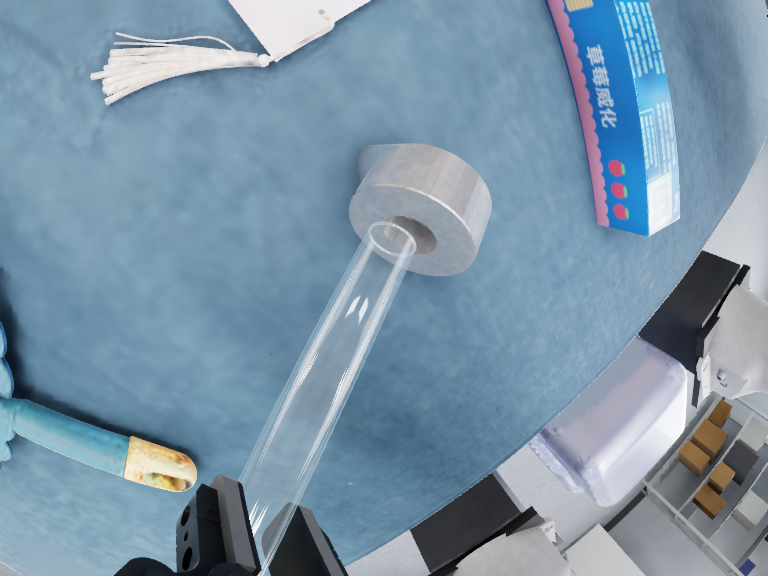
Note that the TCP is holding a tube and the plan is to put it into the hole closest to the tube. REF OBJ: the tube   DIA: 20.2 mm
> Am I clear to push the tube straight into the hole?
Not yet. Shift the tube 5.4 mm to the right. Then slide it straight in.
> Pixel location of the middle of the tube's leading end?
(392, 238)
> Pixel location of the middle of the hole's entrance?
(409, 236)
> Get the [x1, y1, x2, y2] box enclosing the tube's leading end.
[368, 220, 417, 255]
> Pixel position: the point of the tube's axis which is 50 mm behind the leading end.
(336, 352)
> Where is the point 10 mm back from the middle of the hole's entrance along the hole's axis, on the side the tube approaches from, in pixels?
(399, 255)
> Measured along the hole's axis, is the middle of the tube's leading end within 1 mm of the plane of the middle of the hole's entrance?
no
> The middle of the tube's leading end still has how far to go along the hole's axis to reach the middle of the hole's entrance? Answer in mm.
5.0 mm
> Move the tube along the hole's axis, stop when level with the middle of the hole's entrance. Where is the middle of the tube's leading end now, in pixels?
(397, 229)
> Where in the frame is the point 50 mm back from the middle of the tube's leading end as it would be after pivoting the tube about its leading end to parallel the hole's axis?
(334, 352)
